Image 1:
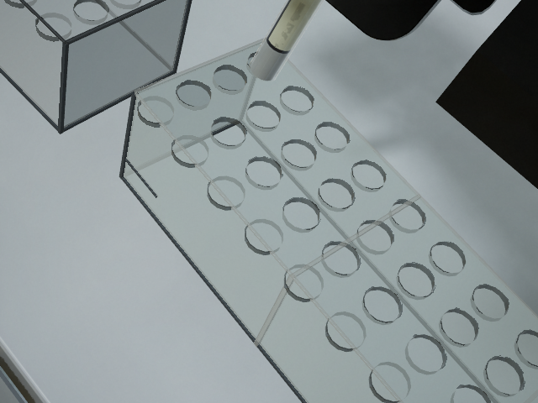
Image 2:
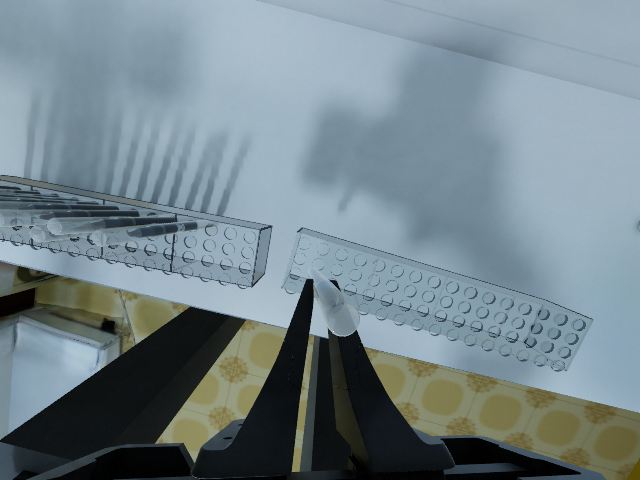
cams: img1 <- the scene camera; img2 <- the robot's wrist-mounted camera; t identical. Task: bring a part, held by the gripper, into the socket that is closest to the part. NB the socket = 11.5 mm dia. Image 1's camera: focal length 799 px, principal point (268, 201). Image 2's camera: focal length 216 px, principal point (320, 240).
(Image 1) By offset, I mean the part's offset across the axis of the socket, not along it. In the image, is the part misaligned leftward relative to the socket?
Yes

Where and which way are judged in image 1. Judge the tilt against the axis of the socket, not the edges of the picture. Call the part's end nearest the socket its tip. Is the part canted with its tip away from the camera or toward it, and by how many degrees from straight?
Tip toward the camera, 7°

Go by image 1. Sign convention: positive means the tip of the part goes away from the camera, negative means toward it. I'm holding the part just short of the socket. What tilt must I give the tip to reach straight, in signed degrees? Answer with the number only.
7

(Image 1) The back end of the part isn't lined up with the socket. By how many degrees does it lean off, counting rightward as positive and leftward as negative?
+11°
